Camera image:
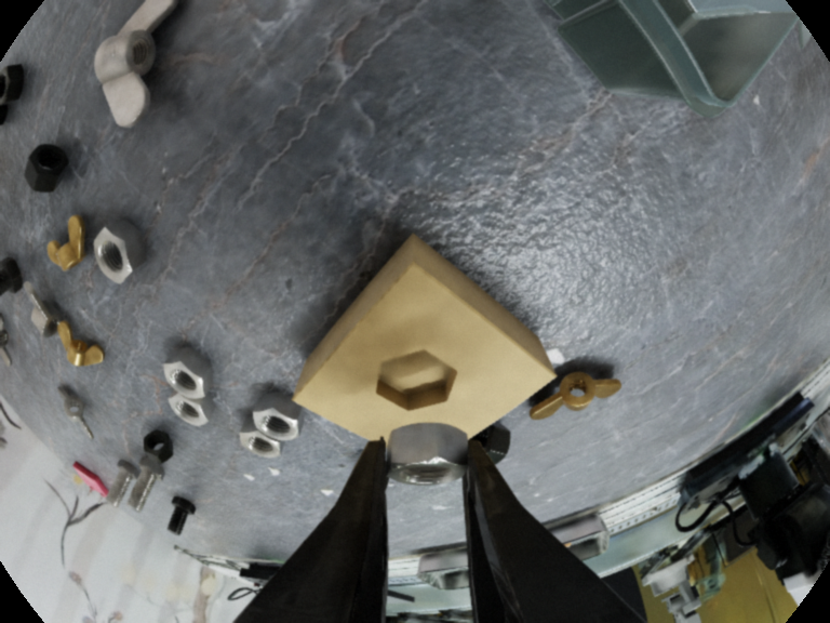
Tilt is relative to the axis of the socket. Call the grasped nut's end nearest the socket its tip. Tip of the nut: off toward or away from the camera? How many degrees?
Toward, 12.0°
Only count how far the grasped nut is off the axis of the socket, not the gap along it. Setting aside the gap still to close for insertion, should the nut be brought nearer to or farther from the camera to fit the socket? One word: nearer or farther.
nearer
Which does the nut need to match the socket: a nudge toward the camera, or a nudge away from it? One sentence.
It needs a nudge toward the camera.
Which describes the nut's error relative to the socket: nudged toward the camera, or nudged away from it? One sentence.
It's nudged away from the camera.
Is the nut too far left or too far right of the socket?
right
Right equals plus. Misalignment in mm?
2.9 mm
